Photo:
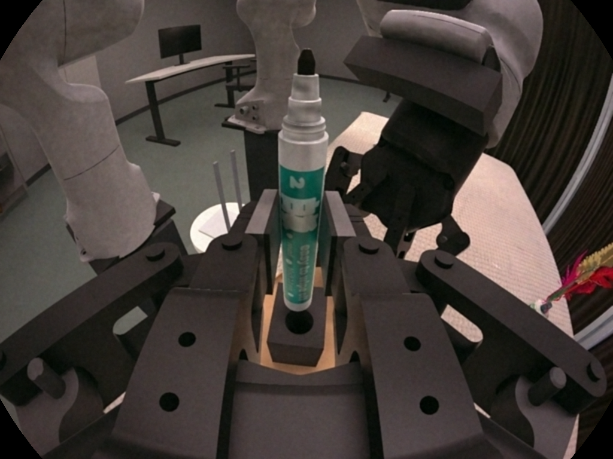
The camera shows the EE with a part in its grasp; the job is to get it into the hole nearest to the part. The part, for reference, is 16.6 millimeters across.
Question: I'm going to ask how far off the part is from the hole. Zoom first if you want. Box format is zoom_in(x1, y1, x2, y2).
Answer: zoom_in(230, 220, 380, 370)
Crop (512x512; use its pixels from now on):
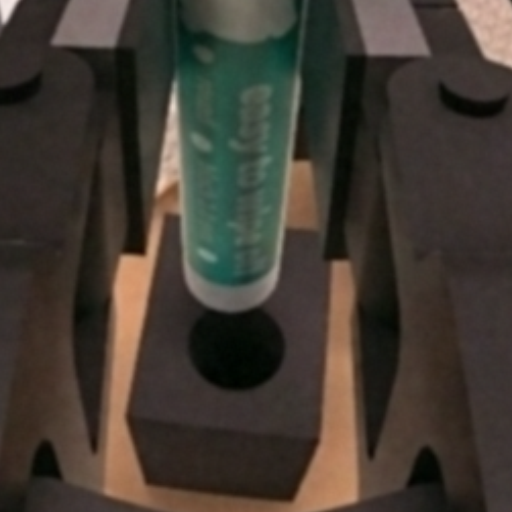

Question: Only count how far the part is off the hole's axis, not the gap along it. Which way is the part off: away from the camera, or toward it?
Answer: away

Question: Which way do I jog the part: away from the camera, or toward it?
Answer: toward

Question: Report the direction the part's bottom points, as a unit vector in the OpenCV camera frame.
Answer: [-0.04, 0.71, 0.70]

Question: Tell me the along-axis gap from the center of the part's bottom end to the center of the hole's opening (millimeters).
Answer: 12.3 mm

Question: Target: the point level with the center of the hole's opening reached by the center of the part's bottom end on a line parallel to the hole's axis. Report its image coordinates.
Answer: x=229, y=301

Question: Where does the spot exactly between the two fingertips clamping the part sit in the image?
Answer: x=239, y=0

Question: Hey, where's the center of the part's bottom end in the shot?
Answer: x=231, y=271

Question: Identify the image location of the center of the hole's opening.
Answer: x=236, y=345

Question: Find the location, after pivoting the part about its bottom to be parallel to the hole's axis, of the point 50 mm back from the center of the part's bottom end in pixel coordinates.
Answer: x=241, y=89

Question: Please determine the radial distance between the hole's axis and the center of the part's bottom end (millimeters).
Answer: 9.5 mm

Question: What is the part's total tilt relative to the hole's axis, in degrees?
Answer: 1 degree
